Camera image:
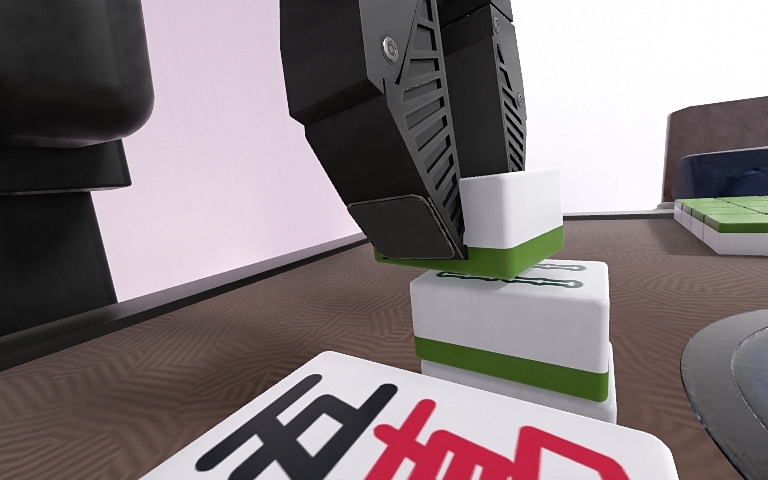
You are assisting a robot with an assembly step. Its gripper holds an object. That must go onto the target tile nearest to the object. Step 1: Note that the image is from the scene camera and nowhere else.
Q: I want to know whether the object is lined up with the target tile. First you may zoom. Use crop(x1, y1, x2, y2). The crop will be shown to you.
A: crop(220, 10, 690, 480)
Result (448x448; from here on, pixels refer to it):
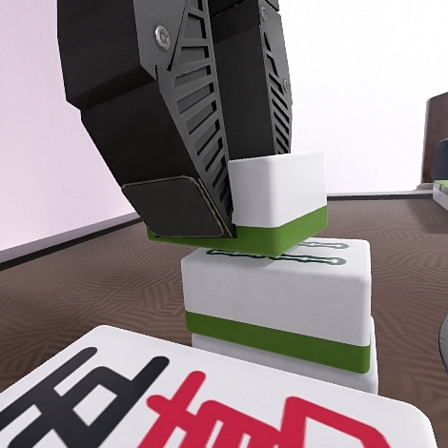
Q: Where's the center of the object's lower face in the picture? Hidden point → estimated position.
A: [232, 235]
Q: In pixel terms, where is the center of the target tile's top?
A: [274, 248]
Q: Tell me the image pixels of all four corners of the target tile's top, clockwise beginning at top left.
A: [177, 259], [221, 232], [370, 238], [372, 278]
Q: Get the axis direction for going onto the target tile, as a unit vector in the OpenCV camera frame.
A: [0.10, 0.98, 0.17]
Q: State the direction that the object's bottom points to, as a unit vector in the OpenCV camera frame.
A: [0.12, 0.98, 0.16]
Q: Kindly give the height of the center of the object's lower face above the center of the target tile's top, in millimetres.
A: 3.4 mm
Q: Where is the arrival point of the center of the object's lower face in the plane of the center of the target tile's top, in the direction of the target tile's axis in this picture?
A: [232, 244]
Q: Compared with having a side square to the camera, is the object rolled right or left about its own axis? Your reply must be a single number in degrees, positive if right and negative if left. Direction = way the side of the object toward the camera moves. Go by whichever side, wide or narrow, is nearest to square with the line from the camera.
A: -35
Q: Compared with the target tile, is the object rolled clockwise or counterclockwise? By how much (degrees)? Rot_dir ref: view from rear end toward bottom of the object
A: Clockwise, 14°
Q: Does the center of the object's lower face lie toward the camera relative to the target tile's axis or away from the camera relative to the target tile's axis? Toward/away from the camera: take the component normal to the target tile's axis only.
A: Away
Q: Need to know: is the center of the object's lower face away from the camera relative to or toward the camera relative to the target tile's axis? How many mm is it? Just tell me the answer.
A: Away, 5.8 mm
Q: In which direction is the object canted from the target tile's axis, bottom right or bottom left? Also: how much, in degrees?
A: Right, 1°
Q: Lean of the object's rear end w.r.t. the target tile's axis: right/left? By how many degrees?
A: Left, 1°
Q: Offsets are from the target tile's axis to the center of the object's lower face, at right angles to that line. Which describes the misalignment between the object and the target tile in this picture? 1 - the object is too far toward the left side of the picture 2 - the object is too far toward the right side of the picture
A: 1
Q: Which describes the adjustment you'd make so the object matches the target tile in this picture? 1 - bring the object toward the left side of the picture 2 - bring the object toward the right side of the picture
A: 2
